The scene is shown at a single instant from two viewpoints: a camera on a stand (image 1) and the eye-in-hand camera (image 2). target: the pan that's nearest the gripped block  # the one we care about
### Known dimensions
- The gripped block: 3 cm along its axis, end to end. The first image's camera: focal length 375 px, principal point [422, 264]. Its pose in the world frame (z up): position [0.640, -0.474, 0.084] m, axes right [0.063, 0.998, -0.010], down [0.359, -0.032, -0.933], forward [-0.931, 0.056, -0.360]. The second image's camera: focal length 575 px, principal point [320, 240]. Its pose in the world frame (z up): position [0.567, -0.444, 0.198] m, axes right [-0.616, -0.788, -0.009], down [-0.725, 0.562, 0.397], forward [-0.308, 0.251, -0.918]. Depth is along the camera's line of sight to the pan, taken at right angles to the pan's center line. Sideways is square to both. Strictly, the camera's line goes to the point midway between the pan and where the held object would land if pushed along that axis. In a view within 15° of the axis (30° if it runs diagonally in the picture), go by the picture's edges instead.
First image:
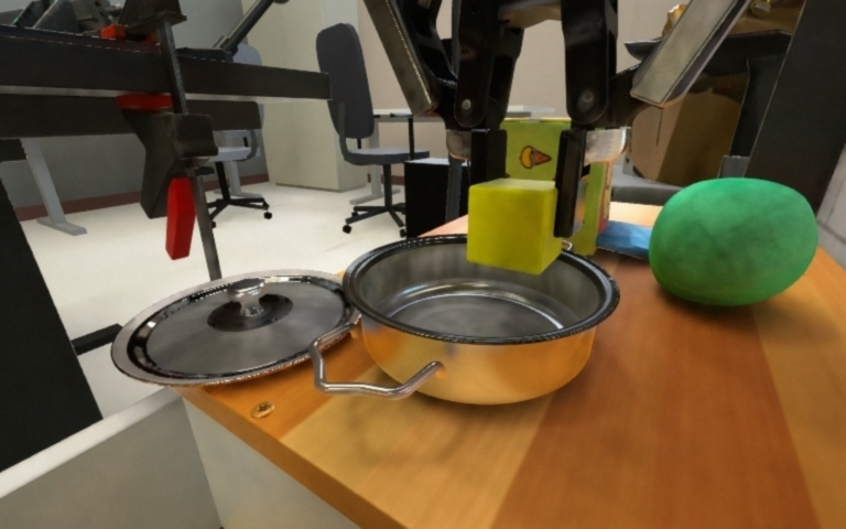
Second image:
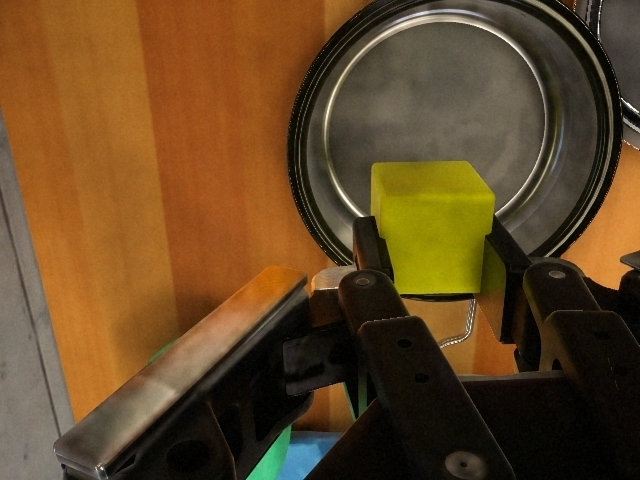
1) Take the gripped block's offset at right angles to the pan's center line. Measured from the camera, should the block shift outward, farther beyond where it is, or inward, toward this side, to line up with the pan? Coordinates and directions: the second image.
Inward
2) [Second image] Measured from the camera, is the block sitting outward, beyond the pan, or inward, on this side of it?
Outward
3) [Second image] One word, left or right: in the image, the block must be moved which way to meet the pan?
right
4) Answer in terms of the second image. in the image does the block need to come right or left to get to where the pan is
right
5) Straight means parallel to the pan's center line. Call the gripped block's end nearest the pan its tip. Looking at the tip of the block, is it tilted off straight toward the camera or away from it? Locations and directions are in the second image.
Toward
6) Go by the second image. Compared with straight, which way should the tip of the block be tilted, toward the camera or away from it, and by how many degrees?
Away from the camera, 2°
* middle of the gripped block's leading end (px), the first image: [514, 258]
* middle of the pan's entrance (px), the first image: [474, 270]
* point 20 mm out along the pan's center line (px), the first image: [476, 220]
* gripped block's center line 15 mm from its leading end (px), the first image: [517, 221]
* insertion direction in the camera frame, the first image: [0.01, 0.93, 0.36]
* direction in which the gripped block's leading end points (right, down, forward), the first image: [0.01, 0.94, 0.33]
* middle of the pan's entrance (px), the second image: [452, 156]
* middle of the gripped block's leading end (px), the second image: [417, 206]
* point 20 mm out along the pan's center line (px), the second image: [467, 176]
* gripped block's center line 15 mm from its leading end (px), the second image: [426, 225]
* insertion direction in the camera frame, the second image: [0.01, -0.40, 0.92]
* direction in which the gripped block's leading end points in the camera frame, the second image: [-0.01, -0.42, 0.91]
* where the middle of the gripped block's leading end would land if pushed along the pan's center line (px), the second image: [416, 203]
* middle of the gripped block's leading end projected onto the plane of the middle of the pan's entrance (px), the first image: [514, 263]
